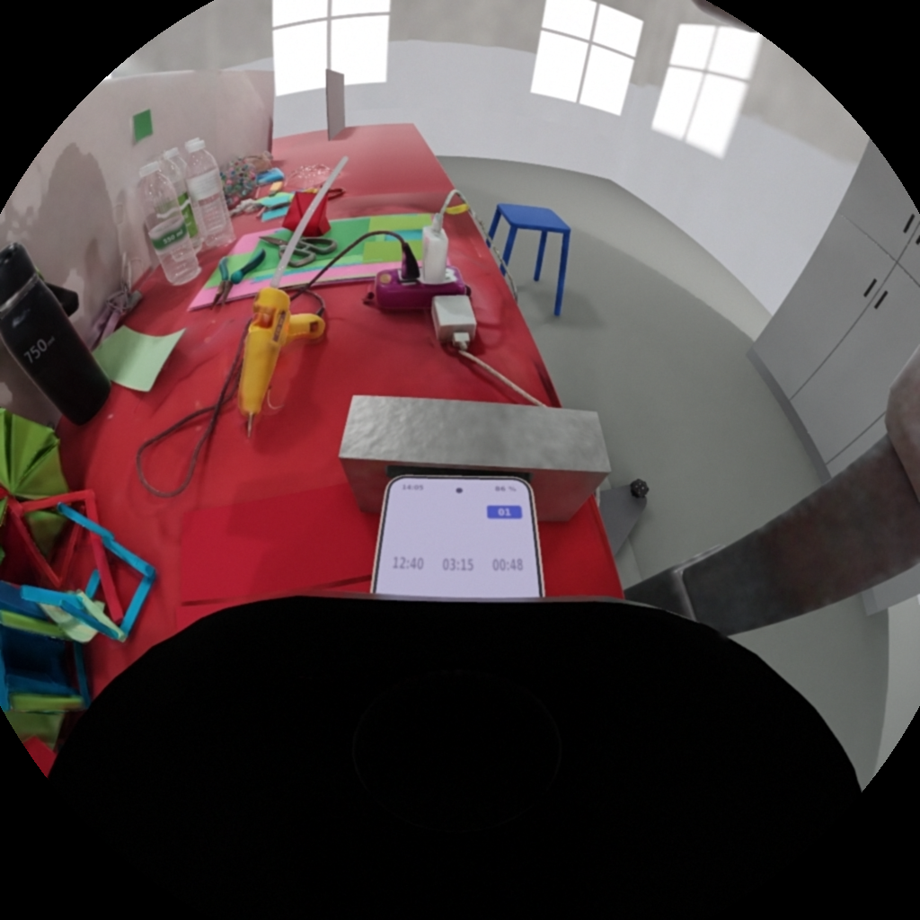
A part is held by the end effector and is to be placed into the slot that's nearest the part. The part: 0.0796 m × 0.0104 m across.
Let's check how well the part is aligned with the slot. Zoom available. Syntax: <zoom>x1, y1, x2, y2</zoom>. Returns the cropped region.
<zoom>300, 370, 620, 690</zoom>
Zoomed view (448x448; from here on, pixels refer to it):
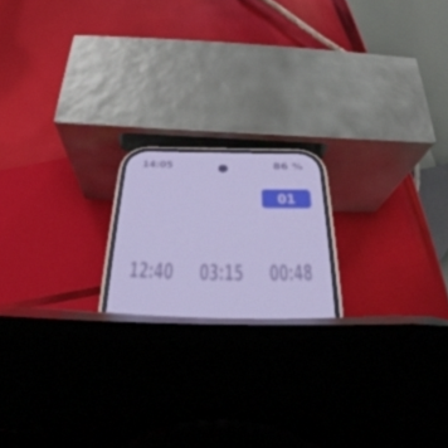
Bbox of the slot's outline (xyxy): [117, 132, 329, 161]
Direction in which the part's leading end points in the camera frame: [0.01, -0.76, 0.64]
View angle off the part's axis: 53°
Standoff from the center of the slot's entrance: 5 mm
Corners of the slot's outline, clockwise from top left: [117, 132], [329, 143], [320, 161], [121, 151]
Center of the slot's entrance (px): [223, 147]

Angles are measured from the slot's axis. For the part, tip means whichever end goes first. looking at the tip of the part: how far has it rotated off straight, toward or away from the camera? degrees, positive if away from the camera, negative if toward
+9°

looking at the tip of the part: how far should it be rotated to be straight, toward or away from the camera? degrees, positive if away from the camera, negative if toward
-9°

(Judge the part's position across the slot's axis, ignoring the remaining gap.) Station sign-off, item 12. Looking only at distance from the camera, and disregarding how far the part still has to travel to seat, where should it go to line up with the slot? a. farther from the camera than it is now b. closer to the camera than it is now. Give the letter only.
a
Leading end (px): [223, 154]
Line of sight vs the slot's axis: 61°

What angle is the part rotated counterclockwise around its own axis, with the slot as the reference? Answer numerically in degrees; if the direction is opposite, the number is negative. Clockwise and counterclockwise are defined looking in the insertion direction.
4
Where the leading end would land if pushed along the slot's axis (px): [223, 143]
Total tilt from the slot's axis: 9°
